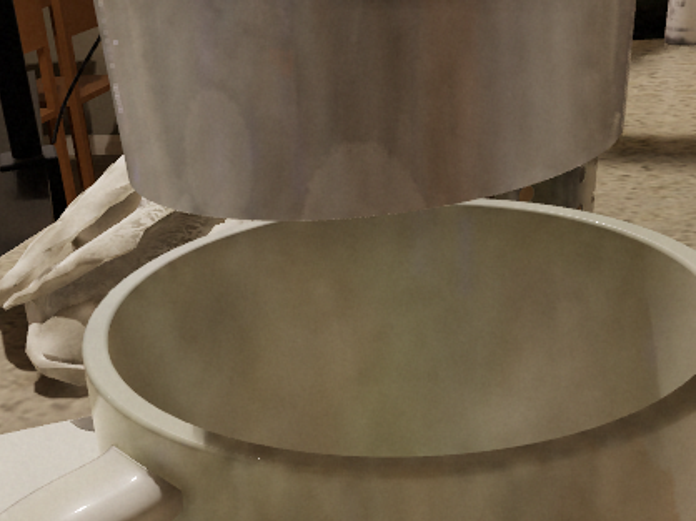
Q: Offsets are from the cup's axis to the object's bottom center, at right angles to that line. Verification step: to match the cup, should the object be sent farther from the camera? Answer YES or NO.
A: NO
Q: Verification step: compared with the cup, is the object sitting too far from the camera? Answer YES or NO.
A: YES
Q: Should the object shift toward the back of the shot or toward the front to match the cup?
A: Toward the front
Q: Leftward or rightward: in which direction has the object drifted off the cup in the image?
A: Leftward
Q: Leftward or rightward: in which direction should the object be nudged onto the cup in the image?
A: Rightward
